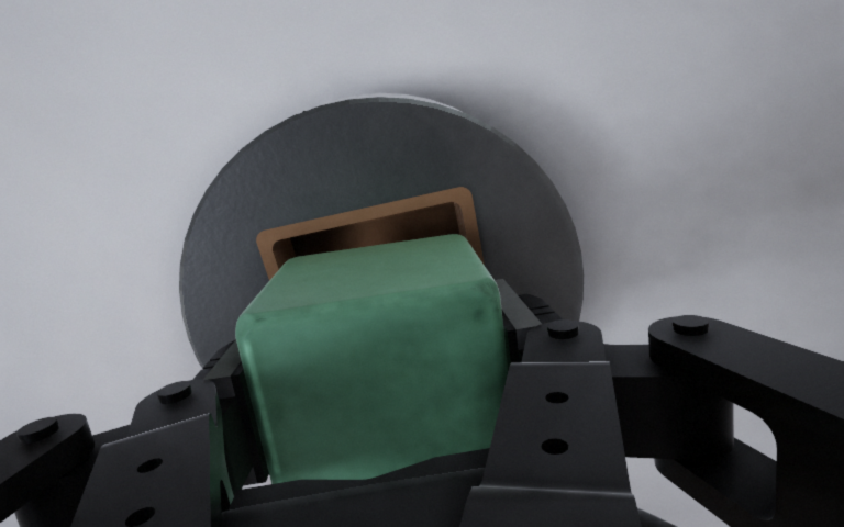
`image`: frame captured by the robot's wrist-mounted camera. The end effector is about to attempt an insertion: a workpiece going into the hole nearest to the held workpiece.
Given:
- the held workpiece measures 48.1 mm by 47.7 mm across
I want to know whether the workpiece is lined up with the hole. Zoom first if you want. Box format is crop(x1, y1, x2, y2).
crop(60, 0, 560, 500)
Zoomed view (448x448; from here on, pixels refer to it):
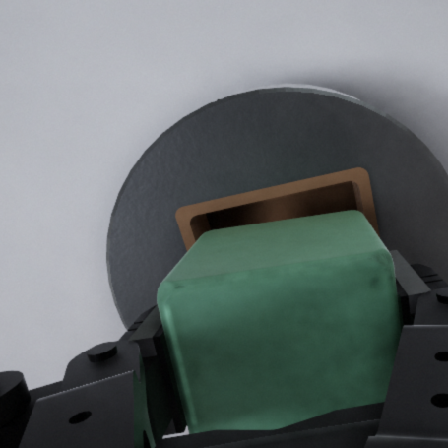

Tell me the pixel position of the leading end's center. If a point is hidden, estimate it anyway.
(294, 294)

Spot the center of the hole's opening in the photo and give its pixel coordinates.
(292, 276)

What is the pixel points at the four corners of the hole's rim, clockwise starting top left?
(187, 217), (357, 179), (385, 328), (235, 361)

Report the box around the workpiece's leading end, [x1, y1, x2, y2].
[201, 207, 378, 374]

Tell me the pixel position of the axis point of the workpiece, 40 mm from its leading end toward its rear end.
(292, 360)

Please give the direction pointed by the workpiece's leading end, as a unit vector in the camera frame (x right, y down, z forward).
[-0.05, -0.24, 0.97]

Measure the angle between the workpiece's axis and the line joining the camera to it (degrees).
21°

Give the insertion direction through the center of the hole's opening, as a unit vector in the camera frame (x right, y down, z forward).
[-0.07, -0.34, 0.94]

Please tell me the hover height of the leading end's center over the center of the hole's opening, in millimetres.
6.2 mm

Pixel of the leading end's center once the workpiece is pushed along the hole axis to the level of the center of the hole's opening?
(294, 285)

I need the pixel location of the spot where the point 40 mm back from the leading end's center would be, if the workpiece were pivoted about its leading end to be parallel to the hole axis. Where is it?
(295, 376)

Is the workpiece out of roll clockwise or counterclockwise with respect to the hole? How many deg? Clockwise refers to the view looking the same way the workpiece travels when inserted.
Clockwise, 4°

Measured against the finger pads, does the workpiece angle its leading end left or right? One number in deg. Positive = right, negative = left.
+1

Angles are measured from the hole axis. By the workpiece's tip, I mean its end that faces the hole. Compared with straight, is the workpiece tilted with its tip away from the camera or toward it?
It's tilted with its tip away from the camera.

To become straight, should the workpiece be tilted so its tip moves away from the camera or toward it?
It should be tilted so its tip moves toward the camera.

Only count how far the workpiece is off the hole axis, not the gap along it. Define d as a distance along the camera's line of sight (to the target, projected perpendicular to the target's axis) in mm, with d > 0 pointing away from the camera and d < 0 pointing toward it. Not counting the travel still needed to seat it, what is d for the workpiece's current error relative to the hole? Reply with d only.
3.3

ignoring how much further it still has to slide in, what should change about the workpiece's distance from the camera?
make it closer

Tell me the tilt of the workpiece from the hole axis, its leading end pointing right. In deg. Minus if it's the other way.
+1

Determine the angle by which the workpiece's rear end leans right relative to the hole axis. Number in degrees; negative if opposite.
-1
